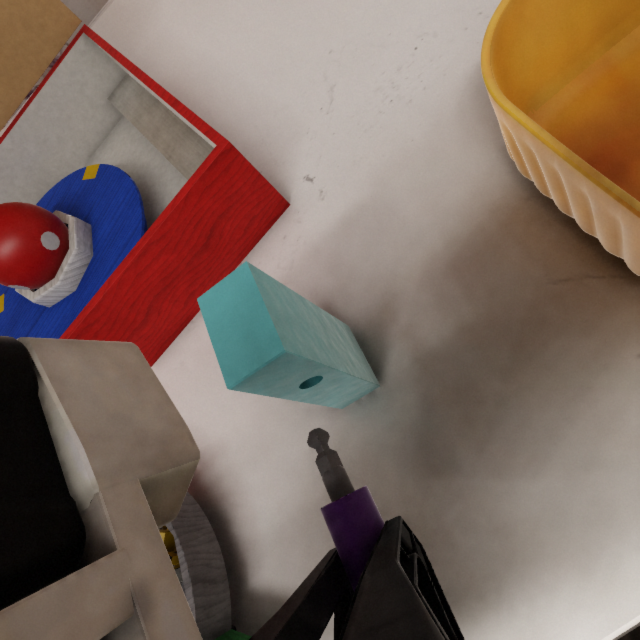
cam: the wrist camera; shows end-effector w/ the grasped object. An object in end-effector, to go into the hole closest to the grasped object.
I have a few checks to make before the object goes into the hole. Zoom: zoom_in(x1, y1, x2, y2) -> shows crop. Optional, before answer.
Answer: zoom_in(170, 330, 380, 540)
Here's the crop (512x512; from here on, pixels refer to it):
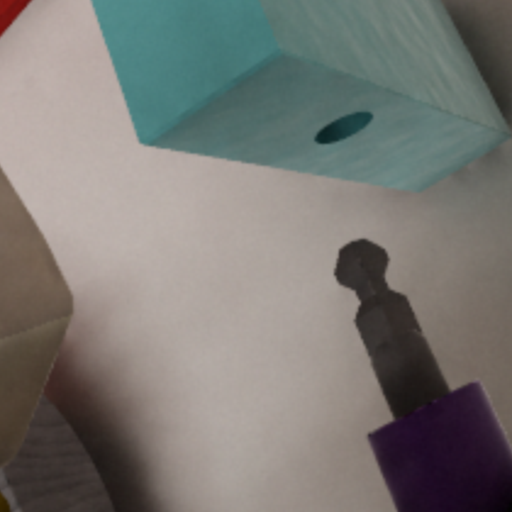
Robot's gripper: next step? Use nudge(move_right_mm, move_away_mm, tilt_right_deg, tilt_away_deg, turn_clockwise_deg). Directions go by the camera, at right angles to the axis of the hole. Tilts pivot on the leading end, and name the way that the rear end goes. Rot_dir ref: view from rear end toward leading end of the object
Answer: nudge(6.2, 8.4, 0, -3, 0)
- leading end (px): (351, 243)
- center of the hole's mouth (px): (343, 128)
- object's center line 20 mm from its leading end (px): (408, 371)
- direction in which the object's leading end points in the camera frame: [-0.41, -0.82, 0.39]
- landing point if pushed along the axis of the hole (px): (302, 127)
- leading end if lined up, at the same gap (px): (392, 237)
